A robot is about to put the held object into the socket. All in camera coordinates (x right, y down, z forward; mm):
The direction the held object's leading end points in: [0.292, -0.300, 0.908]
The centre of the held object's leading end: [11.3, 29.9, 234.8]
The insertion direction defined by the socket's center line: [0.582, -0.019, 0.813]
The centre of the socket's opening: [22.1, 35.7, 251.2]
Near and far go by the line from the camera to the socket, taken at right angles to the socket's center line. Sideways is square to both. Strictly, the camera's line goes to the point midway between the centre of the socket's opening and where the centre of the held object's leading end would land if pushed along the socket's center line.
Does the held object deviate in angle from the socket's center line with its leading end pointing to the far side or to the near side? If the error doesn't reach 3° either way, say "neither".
Far side
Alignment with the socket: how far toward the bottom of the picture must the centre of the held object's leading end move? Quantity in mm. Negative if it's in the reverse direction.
6
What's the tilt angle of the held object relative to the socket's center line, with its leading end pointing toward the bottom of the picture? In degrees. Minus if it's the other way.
-20.6
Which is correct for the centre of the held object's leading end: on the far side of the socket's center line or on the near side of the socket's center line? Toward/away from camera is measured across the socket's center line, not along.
Near side
